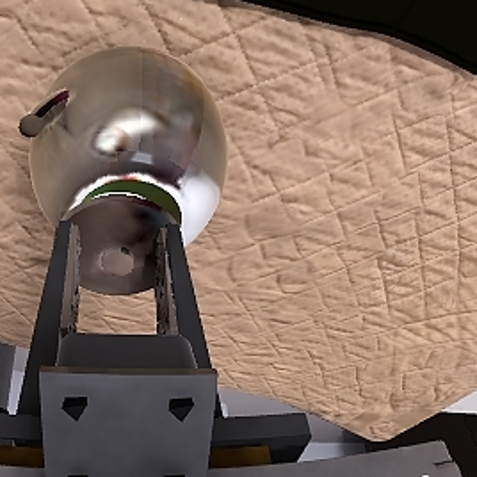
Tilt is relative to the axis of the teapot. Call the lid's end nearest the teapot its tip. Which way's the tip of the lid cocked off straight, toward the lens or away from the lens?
Away
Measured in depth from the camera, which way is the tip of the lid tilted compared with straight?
Away from the camera
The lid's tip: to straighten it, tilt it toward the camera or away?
Toward, by 4°.
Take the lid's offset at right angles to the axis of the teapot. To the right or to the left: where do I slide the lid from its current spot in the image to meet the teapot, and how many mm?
To the right, 4 mm
